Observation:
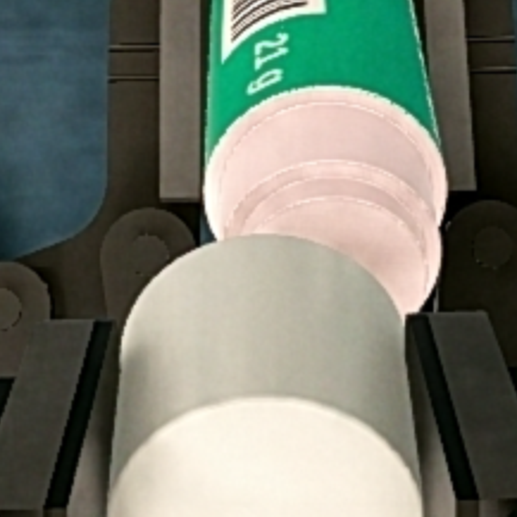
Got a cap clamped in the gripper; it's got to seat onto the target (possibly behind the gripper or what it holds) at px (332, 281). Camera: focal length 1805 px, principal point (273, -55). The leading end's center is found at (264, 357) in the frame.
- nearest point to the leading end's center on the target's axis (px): (339, 360)
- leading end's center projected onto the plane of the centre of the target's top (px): (262, 277)
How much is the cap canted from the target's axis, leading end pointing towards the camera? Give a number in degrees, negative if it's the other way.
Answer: -2.2
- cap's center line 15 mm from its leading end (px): (265, 460)
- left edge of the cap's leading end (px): (121, 364)
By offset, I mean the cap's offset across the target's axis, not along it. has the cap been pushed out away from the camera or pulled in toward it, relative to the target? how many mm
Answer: pulled in toward the camera, 0.9 mm
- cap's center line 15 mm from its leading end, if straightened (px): (267, 466)
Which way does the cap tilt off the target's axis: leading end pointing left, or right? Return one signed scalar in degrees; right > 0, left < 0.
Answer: 0.7
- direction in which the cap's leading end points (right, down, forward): [-0.01, -0.37, 0.93]
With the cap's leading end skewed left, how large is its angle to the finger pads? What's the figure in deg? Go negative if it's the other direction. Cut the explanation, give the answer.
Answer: -0.2
